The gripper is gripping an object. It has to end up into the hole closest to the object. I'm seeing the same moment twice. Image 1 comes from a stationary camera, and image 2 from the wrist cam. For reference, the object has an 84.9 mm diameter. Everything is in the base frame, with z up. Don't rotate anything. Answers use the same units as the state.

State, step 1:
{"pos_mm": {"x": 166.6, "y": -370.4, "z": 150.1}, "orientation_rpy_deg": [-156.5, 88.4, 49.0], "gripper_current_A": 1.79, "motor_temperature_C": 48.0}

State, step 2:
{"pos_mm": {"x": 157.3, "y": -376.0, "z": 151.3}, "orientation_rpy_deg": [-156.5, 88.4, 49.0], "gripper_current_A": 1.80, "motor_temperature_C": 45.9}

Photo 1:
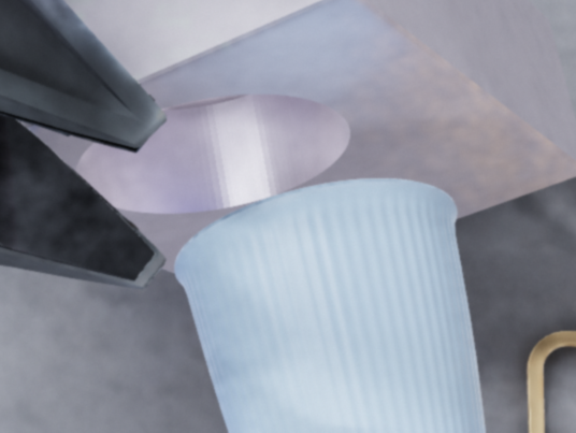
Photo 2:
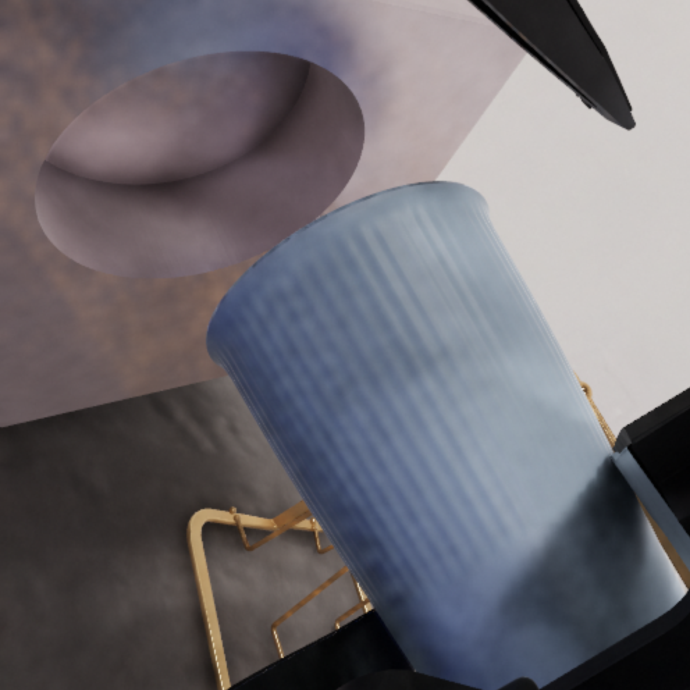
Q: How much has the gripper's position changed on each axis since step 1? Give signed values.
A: {"x": -9.3, "y": -5.6, "z": 1.2}
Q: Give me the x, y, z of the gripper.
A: {"x": 157.3, "y": -376.0, "z": 151.3}
